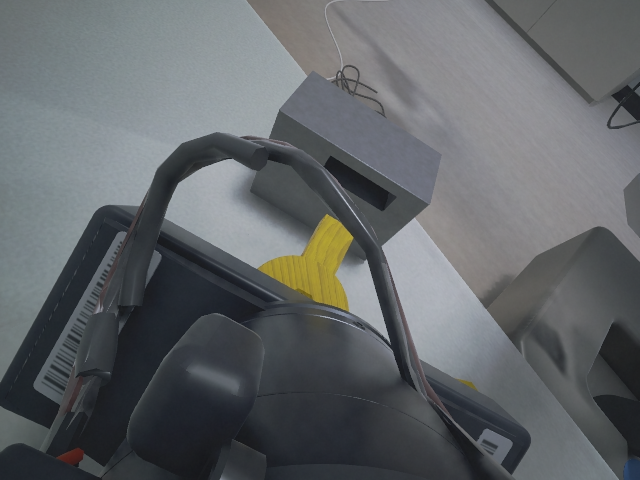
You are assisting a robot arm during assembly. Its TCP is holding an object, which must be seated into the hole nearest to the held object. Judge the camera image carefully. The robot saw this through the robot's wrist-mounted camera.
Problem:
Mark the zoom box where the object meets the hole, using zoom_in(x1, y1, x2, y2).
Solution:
zoom_in(210, 100, 430, 320)
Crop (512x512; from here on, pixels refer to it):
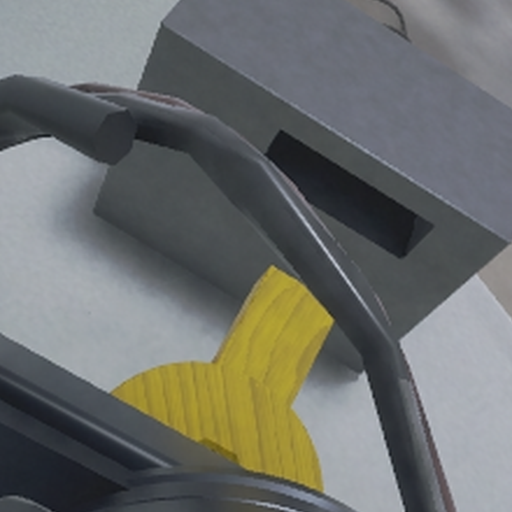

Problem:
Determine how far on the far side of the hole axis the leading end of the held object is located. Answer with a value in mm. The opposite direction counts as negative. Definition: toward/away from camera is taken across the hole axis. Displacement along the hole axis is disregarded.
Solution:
2

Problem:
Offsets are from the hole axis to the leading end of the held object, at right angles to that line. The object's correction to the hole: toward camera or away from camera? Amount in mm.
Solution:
Toward camera, 2 mm.

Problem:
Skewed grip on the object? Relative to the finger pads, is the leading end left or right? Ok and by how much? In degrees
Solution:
0 degrees

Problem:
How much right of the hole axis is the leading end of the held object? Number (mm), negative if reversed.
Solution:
0

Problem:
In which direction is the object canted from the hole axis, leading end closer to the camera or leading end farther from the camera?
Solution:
closer

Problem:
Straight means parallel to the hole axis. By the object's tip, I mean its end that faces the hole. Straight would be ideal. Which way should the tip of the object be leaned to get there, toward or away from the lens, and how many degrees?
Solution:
Away from the lens, 16°

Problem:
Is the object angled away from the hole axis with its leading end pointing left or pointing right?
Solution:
right

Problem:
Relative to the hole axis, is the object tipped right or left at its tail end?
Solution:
left
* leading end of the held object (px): [296, 295]
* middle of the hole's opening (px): [343, 197]
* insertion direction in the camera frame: [0.35, -0.72, 0.60]
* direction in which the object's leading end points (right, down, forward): [0.45, -0.82, 0.36]
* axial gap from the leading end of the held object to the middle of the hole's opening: 33 mm
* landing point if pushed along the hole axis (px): [338, 202]
